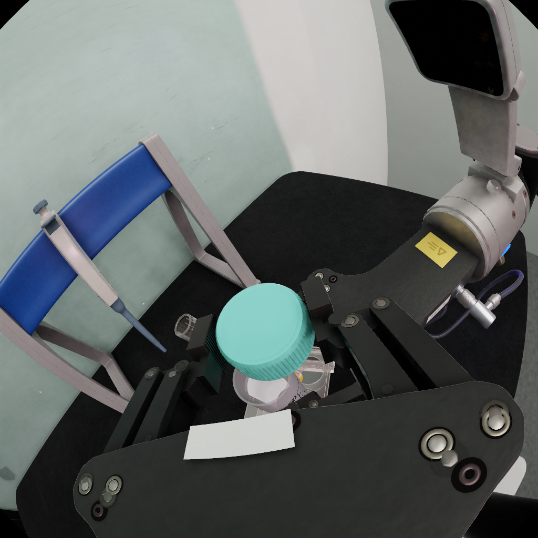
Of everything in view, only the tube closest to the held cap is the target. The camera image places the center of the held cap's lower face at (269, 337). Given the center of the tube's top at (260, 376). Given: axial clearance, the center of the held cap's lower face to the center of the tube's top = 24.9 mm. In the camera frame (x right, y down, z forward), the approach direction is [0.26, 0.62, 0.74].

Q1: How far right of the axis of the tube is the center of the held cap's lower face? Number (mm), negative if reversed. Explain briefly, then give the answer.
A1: Leading end at (269, 337), tube at (260, 376)
Gap along the axis ≈ 24.9 mm
Pushed straight on, it lands at (283, 358)
Its miss has a component of 23.5 px right
Scale that way ≈ 2.11 px/mm
Offset = 23.5 / 2.11 = 11.1 mm
Answer: 11.1
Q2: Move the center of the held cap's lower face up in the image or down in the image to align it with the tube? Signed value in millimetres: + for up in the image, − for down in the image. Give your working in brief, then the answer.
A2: Leading end at (269, 337), tube at (260, 376)
Gap along the axis ≈ 24.9 mm
Pushed straight on, it lands at (283, 358)
Its miss has a component of 16.3 px up in the image
Scale that way ≈ 2.02 px/mm
Offset = 16.3 / 2.02 = 8.1 mm
Answer: -8.1
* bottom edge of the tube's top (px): (260, 406)
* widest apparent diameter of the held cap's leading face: 90 px
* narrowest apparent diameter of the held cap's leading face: 77 px
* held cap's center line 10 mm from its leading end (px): (260, 326)
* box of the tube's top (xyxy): [232, 349, 290, 406]
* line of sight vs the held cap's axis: 30°
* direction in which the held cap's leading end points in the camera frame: [0.31, 0.62, 0.72]
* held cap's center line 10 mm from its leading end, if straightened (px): (262, 325)
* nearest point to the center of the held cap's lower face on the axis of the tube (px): (241, 359)
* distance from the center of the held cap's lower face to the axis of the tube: 13.7 mm
